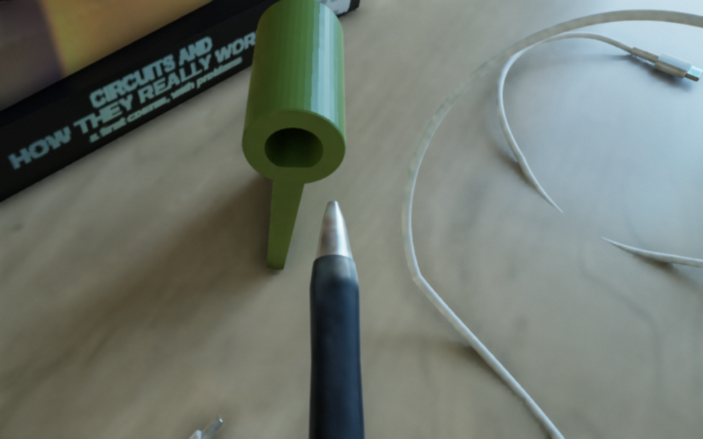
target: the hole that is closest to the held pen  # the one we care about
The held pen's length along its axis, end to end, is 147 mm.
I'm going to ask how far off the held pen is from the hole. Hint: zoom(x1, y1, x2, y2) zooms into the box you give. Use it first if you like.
zoom(170, 0, 540, 370)
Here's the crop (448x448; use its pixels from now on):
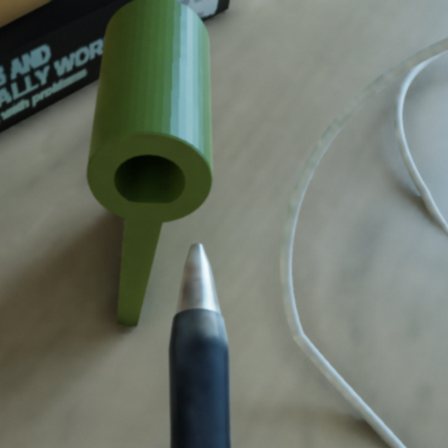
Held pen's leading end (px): (197, 247)
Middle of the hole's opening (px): (149, 181)
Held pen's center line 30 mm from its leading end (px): (196, 392)
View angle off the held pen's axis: 56°
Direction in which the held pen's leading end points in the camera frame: [-0.01, -0.85, 0.53]
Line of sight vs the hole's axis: 45°
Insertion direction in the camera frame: [-0.02, -0.78, 0.63]
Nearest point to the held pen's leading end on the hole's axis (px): (145, 265)
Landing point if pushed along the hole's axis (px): (196, 162)
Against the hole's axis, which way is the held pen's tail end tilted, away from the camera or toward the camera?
Away
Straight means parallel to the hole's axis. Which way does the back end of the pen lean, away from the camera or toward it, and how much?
Away from the camera, 7 degrees.
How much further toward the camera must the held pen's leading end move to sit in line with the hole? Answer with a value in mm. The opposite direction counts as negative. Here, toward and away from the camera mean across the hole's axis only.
-6.1
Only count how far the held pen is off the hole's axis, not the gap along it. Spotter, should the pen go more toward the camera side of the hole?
No
